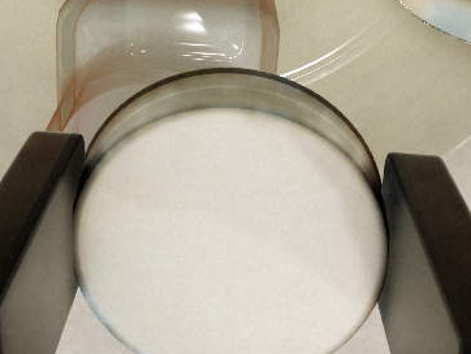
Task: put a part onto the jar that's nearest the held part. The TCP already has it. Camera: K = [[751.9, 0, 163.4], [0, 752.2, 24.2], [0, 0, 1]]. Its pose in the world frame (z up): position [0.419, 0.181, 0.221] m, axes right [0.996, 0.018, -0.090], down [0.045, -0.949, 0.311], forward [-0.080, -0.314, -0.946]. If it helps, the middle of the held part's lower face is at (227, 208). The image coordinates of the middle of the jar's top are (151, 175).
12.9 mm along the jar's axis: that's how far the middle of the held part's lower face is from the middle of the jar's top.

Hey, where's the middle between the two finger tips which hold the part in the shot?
(226, 196)

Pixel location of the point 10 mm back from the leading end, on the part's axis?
(226, 248)

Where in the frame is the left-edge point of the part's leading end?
(77, 188)

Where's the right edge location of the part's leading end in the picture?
(380, 229)

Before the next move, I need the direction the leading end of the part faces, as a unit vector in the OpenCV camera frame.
[0.09, -0.29, 0.95]

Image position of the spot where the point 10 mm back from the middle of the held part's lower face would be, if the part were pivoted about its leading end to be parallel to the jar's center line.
(226, 249)

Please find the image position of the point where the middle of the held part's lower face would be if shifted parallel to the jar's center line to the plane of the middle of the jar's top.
(228, 164)

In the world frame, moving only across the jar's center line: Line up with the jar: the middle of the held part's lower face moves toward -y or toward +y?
-y

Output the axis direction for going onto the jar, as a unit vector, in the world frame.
[0.00, 0.00, -1.00]

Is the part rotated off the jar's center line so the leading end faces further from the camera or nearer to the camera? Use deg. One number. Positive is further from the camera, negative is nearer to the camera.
1.4

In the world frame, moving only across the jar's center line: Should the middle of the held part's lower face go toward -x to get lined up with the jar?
Yes

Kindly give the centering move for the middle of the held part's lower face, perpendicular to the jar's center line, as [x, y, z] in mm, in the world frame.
[-12.3, -2.8, 0.0]

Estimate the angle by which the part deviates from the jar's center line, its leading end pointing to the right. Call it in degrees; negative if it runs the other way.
0.3

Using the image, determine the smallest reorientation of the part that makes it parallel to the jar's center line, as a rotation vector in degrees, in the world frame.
[1, 0, 0]

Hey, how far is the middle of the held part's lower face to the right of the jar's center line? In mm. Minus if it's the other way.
12

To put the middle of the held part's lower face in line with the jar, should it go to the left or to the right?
Left

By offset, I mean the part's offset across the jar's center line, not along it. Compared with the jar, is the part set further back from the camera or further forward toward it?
Further forward

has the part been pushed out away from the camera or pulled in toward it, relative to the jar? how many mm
pulled in toward the camera, 4 mm

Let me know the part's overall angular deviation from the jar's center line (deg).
1.4°
